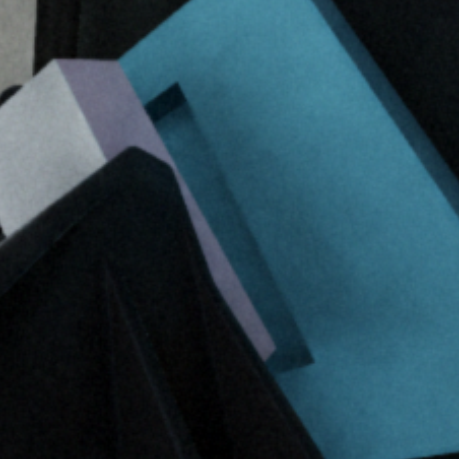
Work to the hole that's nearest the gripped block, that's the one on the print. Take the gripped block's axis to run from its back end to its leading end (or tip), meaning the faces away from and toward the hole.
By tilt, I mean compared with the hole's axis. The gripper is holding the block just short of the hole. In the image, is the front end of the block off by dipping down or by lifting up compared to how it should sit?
up

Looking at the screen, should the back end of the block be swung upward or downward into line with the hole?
upward

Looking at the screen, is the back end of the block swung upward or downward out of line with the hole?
downward

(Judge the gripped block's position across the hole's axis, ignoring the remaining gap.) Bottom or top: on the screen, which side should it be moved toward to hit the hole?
bottom

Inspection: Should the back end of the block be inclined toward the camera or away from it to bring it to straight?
The back end should be inclined 3° away from the camera.

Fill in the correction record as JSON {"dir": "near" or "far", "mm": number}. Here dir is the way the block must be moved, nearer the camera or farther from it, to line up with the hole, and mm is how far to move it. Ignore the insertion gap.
{"dir": "near", "mm": 1}

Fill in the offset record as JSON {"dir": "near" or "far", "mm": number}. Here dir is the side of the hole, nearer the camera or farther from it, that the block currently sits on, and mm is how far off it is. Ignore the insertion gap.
{"dir": "far", "mm": 1}
